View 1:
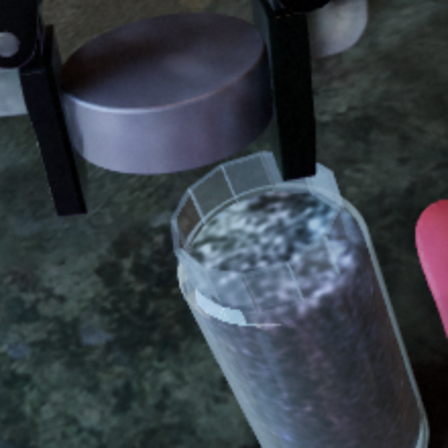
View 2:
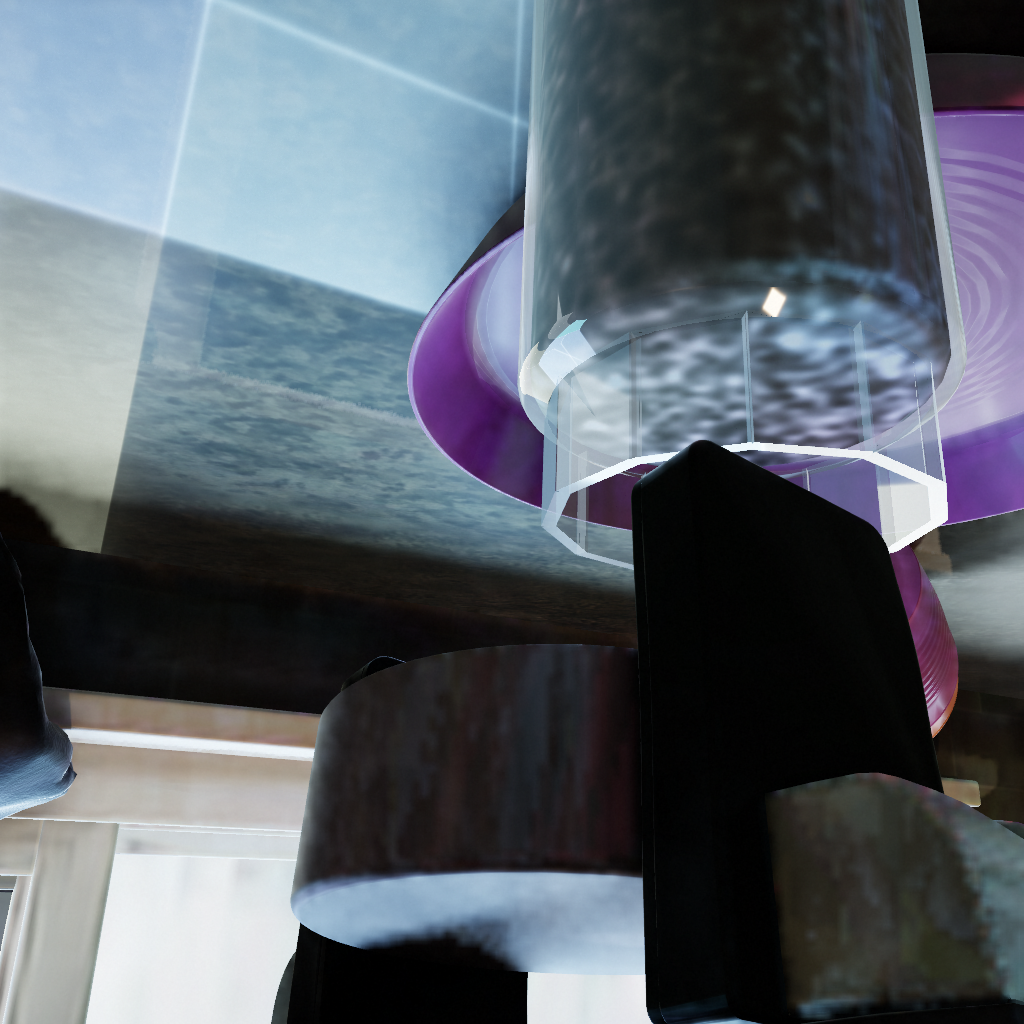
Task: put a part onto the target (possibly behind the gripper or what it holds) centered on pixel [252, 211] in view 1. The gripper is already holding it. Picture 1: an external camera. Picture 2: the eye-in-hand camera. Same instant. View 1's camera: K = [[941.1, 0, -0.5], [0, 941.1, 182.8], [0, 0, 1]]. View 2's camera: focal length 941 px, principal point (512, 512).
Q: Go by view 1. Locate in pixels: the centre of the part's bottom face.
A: (170, 119)

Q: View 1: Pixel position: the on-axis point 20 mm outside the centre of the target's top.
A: (224, 144)

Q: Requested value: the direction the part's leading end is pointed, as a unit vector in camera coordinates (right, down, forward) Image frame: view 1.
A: [0.24, 0.82, 0.51]

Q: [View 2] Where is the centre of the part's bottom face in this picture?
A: (565, 749)

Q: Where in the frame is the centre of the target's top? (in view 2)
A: (736, 523)

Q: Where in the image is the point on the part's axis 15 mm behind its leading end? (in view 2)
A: (563, 935)

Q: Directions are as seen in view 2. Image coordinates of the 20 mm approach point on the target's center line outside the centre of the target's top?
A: (746, 740)

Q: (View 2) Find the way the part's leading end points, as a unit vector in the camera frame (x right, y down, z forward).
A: [0.04, -0.83, 0.55]

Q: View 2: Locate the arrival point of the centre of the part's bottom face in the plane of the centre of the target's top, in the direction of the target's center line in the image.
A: (570, 520)

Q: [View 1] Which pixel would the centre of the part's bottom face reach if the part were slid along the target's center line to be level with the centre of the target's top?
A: (201, 187)

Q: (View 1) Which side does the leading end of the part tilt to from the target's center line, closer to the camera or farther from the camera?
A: closer

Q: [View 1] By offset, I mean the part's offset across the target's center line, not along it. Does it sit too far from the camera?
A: Yes.

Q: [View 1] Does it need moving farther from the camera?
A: No.

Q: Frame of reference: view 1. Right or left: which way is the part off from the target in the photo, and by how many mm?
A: Left, 8.1 mm

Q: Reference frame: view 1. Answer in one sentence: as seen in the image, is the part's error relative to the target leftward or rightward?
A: Its error is leftward.

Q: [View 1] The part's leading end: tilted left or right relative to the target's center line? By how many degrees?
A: left, 12.1°

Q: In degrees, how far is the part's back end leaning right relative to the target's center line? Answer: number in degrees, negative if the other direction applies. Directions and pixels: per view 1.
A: +12.1

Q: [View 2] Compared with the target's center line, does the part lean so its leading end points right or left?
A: left

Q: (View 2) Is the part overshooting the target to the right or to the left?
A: left

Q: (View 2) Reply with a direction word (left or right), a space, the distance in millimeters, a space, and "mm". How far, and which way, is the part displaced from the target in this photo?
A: left 15.5 mm
